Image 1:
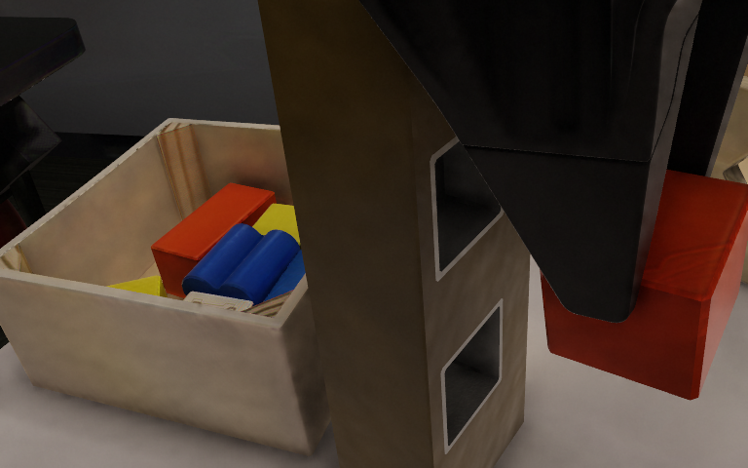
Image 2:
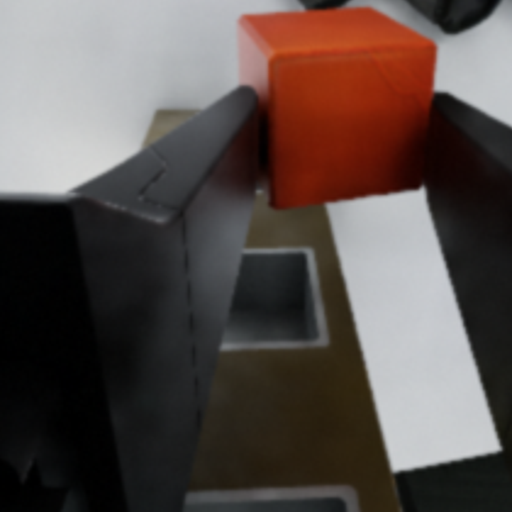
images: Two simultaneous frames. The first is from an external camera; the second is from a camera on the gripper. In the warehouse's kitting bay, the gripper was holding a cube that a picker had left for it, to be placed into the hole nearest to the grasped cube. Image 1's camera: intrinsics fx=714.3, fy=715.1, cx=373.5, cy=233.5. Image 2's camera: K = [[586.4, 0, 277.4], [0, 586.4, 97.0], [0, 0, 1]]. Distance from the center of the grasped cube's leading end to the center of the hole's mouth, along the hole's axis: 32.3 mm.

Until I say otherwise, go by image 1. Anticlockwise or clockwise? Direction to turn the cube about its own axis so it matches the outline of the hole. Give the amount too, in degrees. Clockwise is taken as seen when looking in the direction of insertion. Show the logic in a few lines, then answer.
Across its leading end, its midline runs from [540, 306] to [599, 207]
Matched to the hole, that would run from [540, 295] to [598, 219]
So it's rolled about 12° anticlockwise
Answer: 12° clockwise

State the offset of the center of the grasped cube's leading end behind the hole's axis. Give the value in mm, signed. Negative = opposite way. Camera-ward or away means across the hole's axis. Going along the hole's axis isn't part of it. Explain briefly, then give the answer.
Image 1: leading end at [571, 254], hole at [471, 189]
Image 2: leading end at [325, 166], hole at [242, 293]
Let g be the gap along the axis, d the offset away from image 1's camera, and s the offset downward in image 1
s ≈ 8.0 mm
In image 1 it looks 22.5 mm out along the axis: 0.9 g + 0.43 d - 0.01 s = 22.5
In image 2 it looks 17.2 mm across the axis (right is positive): -0.8 d + 0.59 s = 17.2
Solving: g = 32.5 mm, d = -15.6 mm
Answer: -15.6

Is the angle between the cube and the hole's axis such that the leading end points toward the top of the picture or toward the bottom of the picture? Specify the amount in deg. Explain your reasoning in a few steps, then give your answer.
Leading end at [571, 254]
20 mm back along its center line: [675, 281]
If it were straight, that would be at [674, 284]
The difference has a component of 3.0 px toward the top of the picture
At about 5.43 px/mm, that's 3.0 / 5.43 = 0.6 mm
Its rear end leans asin(0.6 / 20) = 2° that way, so its leading end points toward the bottom of the picture
Answer: 2° down

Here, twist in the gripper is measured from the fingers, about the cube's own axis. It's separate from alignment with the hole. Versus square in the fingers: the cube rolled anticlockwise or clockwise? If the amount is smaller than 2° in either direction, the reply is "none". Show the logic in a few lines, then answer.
Across its leading end, its midline runs from [540, 306] to [599, 207]
Square in the fingers, that would run from [540, 289] to [598, 224]
So it's rolled about 17° anticlockwise
Answer: anticlockwise
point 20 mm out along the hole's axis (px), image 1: [549, 209]
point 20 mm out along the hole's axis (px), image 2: [240, 215]
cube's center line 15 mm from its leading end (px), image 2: [327, 96]
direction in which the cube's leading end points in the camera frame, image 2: [0.00, 0.93, 0.37]
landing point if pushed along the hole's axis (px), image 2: [320, 298]
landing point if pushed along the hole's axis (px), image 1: [433, 214]

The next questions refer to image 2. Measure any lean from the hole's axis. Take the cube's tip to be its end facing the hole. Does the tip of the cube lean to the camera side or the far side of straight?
It leans to the far side, by 2°.

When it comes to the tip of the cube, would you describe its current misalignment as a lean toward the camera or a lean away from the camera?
Away

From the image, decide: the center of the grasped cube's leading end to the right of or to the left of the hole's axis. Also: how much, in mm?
17.4 mm right

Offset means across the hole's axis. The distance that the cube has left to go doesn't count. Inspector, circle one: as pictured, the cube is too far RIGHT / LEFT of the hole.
Right
